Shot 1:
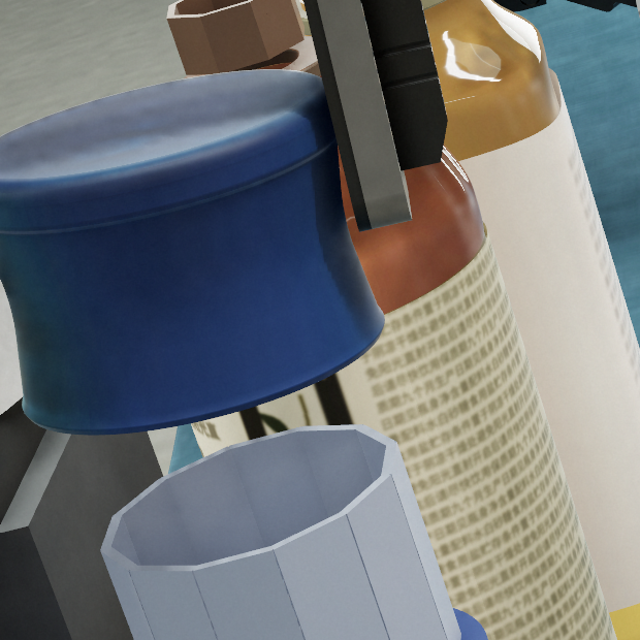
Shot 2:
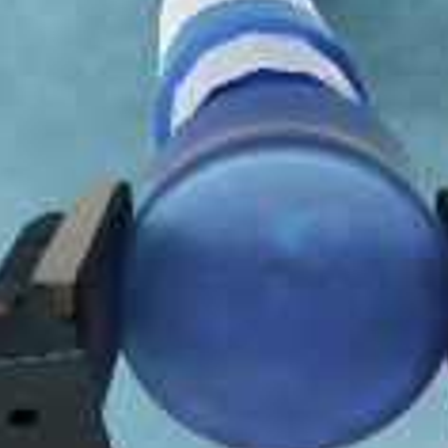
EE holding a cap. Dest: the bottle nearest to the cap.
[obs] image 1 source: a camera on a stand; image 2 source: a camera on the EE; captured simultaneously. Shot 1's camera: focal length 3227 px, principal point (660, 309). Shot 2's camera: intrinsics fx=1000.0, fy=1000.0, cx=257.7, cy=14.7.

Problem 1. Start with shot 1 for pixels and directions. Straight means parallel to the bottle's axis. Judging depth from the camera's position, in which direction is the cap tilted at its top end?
Away from the camera's position
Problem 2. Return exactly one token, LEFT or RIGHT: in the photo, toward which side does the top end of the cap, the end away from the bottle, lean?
RIGHT
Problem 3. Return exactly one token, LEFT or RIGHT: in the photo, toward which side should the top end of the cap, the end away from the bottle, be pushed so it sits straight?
LEFT
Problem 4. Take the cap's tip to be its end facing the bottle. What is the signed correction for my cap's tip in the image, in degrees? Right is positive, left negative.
5°
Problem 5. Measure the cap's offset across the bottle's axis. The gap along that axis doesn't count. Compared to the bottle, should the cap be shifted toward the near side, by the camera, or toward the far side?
Toward the near side, 3.4 mm.
